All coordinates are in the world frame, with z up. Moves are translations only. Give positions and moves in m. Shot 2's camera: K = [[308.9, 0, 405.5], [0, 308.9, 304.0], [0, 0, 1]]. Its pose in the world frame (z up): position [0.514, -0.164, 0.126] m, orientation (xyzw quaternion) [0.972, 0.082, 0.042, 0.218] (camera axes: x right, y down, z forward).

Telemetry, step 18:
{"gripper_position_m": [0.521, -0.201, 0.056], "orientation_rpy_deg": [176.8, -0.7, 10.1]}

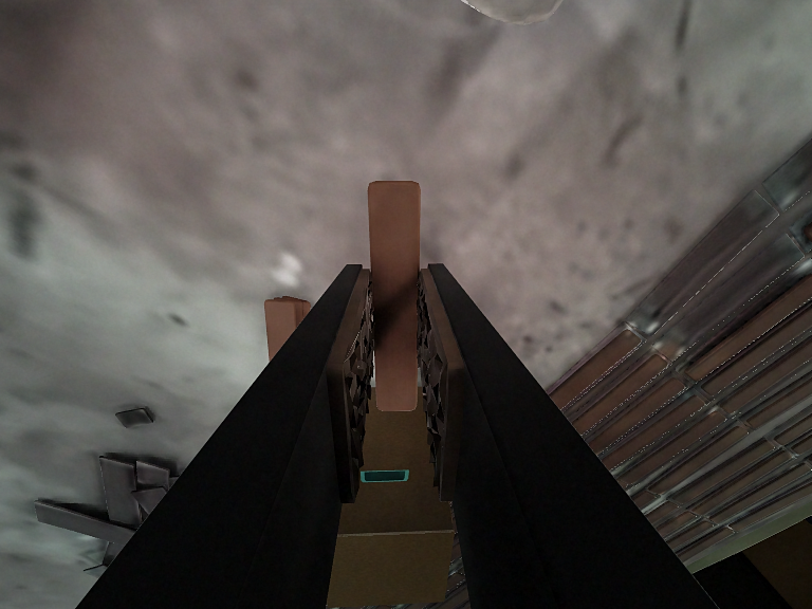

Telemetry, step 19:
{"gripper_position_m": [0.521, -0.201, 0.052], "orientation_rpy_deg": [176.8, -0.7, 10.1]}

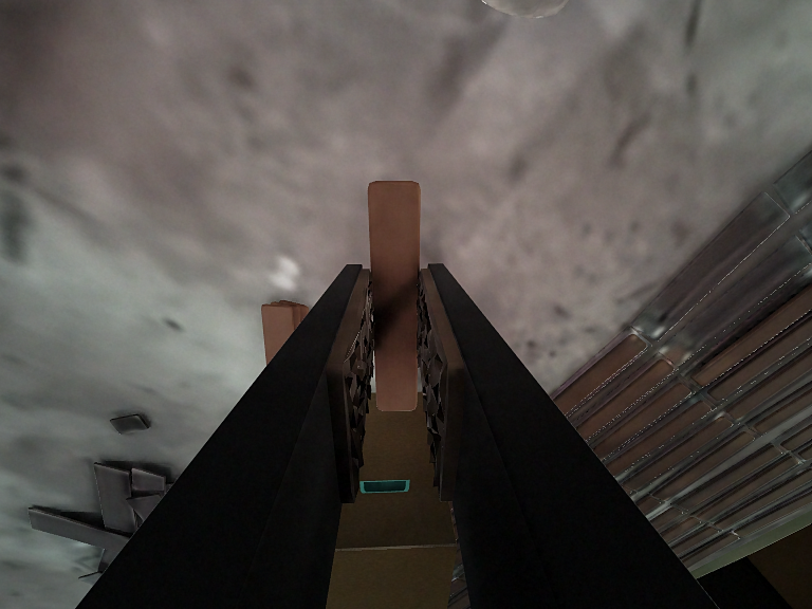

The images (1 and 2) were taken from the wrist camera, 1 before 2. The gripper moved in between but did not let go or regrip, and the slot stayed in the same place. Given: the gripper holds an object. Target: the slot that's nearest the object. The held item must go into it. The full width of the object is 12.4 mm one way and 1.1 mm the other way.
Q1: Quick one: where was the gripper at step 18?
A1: [0.521, -0.201, 0.056]
